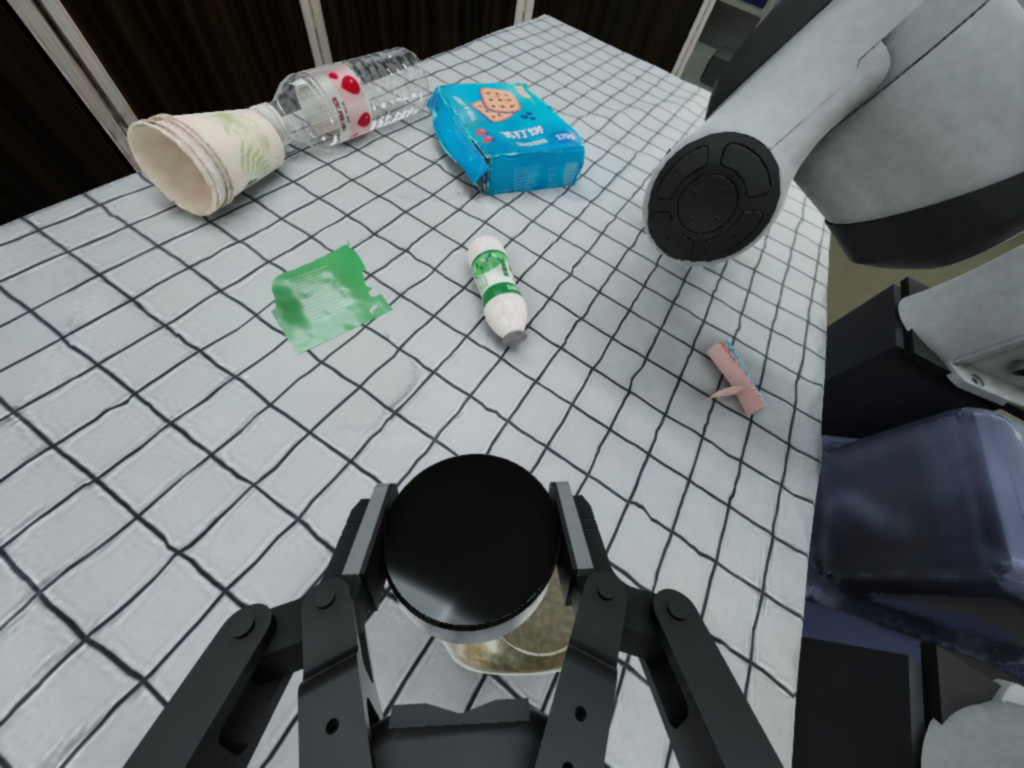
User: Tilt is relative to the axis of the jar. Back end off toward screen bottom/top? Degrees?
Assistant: Toward screen top, 19°
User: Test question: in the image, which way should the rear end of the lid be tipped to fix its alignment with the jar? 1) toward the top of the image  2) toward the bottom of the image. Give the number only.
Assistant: 2
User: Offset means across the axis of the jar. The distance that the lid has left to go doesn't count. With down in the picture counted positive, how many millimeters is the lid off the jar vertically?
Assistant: -13 mm
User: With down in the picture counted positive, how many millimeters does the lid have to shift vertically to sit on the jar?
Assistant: 13 mm
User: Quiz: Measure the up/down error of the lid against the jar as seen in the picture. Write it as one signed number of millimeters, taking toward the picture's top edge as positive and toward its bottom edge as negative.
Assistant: +13 mm
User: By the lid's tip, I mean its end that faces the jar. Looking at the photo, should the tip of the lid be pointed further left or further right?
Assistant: It should be pointed further left.
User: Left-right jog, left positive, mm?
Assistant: -32 mm
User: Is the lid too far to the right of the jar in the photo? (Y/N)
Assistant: N
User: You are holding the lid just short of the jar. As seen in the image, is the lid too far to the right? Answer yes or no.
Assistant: No
